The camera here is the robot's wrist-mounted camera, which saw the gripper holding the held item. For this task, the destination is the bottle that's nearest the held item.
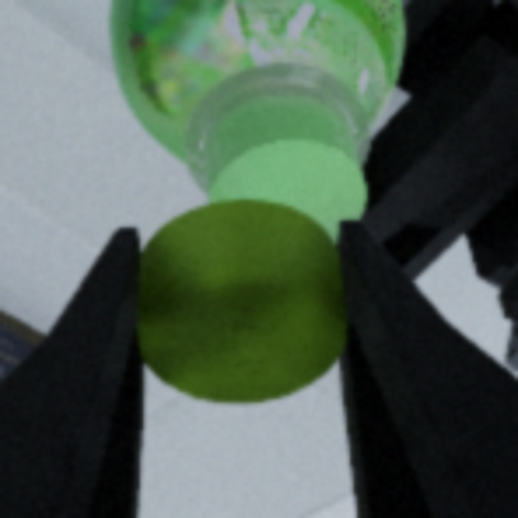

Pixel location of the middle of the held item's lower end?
(239, 275)

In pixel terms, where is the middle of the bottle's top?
(288, 204)

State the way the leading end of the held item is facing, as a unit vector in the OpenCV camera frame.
[-0.01, -0.67, 0.74]

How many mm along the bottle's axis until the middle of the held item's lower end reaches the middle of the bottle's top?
15.4 mm

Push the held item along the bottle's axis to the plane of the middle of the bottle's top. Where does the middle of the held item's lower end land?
(232, 206)
